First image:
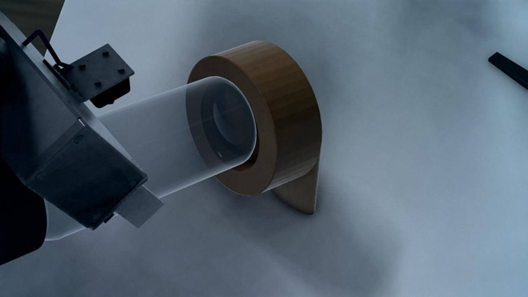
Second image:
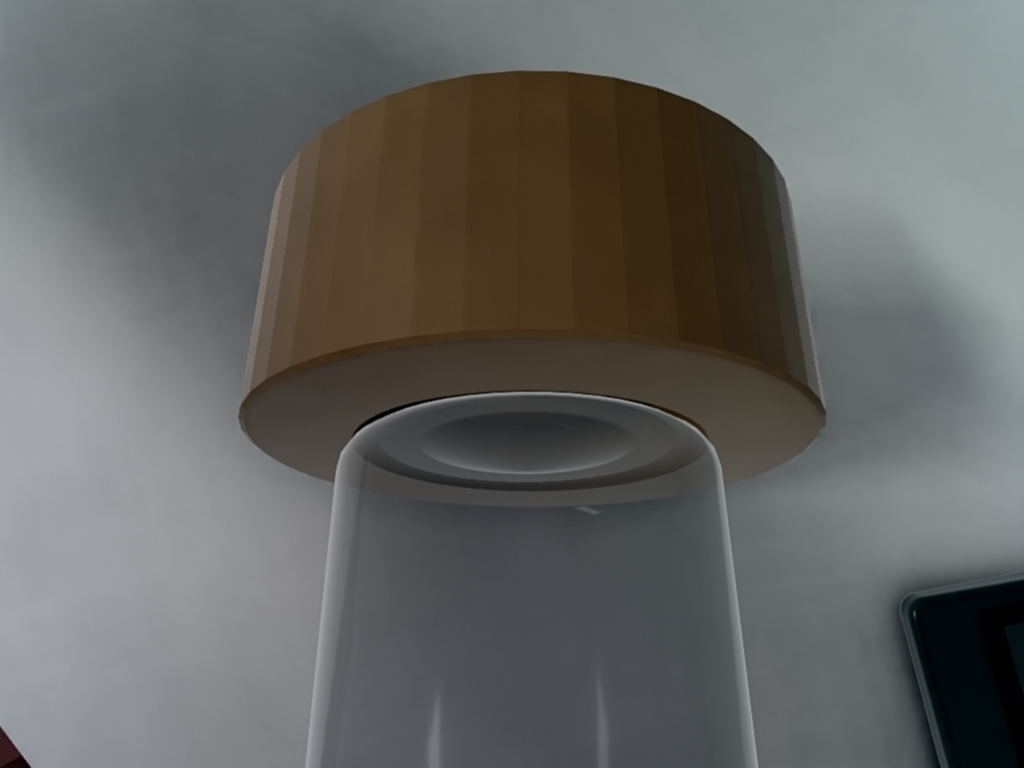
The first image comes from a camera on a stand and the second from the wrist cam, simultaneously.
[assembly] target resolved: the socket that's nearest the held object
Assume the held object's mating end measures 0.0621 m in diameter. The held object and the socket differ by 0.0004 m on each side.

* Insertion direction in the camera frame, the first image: [0.76, -0.30, 0.57]
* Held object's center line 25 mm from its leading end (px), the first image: [200, 129]
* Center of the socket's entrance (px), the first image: [229, 126]
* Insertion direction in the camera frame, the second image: [0.01, -0.93, 0.37]
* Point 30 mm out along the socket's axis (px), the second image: [529, 628]
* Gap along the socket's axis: 1.3 mm
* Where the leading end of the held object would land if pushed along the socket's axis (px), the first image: [231, 118]
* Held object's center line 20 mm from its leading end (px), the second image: [528, 568]
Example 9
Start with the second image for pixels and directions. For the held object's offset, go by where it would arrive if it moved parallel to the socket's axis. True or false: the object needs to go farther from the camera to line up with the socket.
True
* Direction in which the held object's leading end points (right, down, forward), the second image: [0.00, -0.93, 0.37]
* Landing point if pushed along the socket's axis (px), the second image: [527, 439]
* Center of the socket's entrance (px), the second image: [529, 452]
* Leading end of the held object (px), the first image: [230, 118]
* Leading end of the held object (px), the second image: [527, 447]
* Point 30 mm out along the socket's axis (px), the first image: [193, 140]
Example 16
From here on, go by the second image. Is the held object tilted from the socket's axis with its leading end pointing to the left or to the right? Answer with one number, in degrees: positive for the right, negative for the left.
-0.6
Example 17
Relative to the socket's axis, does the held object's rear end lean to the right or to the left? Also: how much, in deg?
0.6° right
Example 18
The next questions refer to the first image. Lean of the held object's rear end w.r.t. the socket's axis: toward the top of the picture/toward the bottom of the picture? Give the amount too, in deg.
0.4° down
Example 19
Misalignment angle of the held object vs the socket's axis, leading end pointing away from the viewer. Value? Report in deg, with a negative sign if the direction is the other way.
0.5
